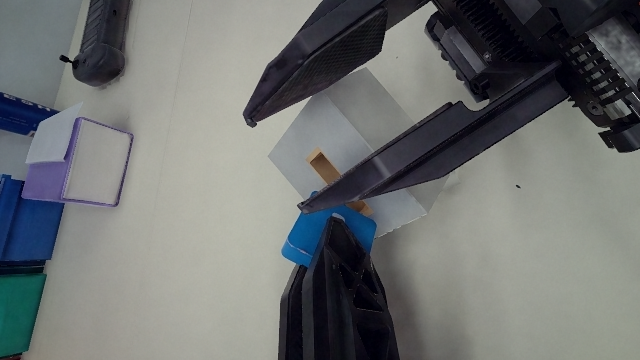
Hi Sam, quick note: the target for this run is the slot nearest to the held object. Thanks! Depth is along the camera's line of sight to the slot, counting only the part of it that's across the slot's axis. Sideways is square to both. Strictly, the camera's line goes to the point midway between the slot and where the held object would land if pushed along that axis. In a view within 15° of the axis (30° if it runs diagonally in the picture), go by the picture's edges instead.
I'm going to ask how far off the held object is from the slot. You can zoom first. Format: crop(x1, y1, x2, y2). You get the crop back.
crop(270, 120, 430, 280)
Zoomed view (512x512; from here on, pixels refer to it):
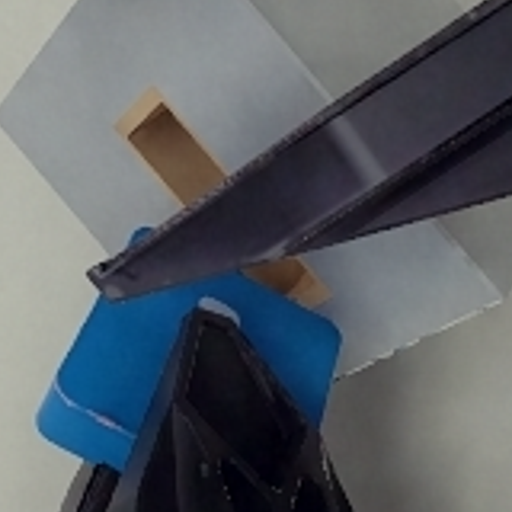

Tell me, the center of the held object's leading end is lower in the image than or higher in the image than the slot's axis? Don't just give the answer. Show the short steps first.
Leading end at (230, 292), slot at (219, 208)
Gap along the axis ≈ 3.9 mm
Pushed straight in, it lands at (244, 278)
Its miss has a component of 67.7 px toward the bottom of the picture
Scale that way ≈ 7.02 px/mm
Offset = 67.7 / 7.02 = 9.6 mm
Answer: lower

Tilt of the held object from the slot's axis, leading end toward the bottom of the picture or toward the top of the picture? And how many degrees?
15° up

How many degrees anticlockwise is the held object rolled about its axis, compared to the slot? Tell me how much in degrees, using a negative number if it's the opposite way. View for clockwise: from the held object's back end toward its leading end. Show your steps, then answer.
Across its leading end, its midline runs from (132, 241) to (328, 344)
Matched to the slot, that would run from (145, 224) to (311, 359)
So it's rolled about 16° anticlockwise
Answer: 16

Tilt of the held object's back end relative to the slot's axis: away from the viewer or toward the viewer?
toward

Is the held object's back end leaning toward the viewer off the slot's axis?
yes
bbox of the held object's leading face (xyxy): [122, 220, 344, 362]
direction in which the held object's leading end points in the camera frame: [0.32, -0.59, 0.74]
